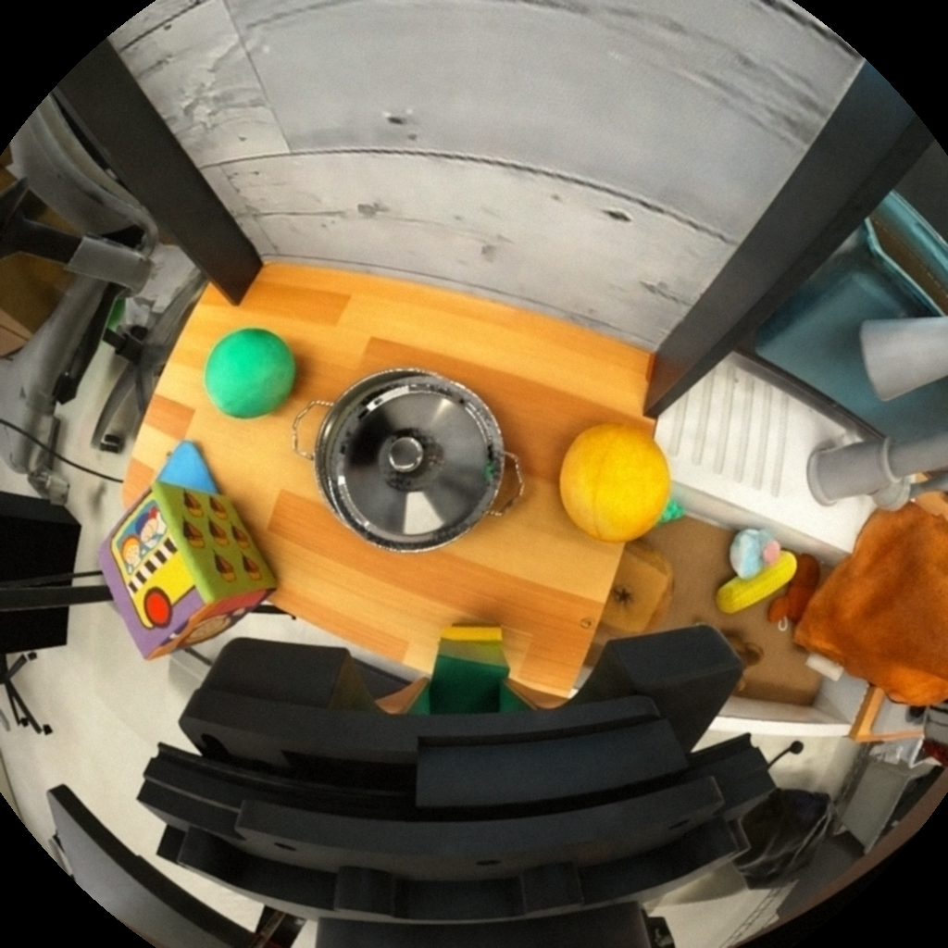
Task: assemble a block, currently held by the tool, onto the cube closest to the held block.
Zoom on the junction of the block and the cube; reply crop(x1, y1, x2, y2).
crop(390, 600, 540, 750)
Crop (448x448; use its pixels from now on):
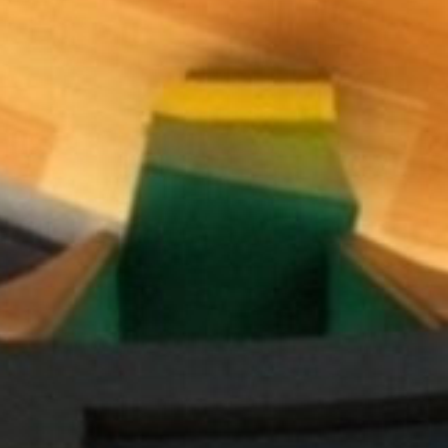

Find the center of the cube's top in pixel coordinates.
[237, 209]

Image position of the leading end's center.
[224, 214]

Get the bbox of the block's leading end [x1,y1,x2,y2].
[113, 108, 338, 312]

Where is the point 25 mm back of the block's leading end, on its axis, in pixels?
[228, 273]

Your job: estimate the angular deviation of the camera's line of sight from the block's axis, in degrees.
19°

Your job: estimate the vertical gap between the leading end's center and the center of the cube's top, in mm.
2 mm

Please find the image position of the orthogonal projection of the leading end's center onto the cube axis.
[237, 212]

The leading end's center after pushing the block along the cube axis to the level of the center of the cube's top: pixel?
[225, 210]

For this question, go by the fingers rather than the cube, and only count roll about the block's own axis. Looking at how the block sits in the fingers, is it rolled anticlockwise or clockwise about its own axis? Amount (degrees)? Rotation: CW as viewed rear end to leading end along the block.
clockwise, 13°

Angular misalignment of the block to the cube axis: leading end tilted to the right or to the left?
left

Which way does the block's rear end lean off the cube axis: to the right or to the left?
right

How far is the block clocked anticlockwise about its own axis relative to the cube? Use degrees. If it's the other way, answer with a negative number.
-12

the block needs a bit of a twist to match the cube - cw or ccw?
ccw

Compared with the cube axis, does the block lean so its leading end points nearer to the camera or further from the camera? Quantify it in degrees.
further, 1°

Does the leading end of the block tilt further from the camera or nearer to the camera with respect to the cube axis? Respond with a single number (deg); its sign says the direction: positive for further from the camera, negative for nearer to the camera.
1
